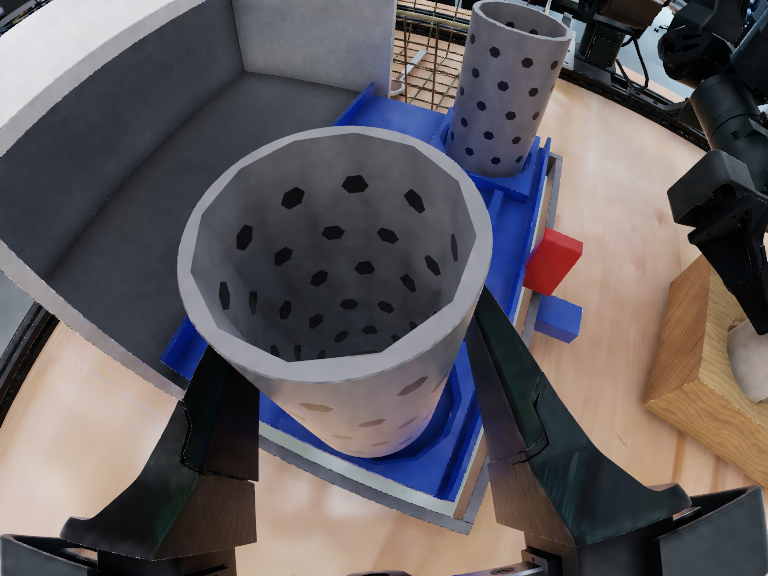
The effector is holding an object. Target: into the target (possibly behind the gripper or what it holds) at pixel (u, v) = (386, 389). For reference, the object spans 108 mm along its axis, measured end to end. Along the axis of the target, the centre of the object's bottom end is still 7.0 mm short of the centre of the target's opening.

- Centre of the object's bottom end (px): [368, 389]
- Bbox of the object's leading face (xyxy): [301, 328, 436, 457]
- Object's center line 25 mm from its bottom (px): [363, 371]
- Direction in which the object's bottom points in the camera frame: [0.03, 0.51, 0.86]
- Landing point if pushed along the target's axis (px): [368, 393]
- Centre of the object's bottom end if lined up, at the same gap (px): [387, 385]

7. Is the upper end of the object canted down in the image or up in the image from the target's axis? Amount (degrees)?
1° up

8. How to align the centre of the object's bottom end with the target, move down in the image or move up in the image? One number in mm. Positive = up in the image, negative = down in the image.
2.0

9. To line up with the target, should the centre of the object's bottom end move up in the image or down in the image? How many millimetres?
2.0 mm up

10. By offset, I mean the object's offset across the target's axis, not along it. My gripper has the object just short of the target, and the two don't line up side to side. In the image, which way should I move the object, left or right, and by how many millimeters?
Right, 8.1 mm

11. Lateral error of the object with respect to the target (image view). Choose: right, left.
Left
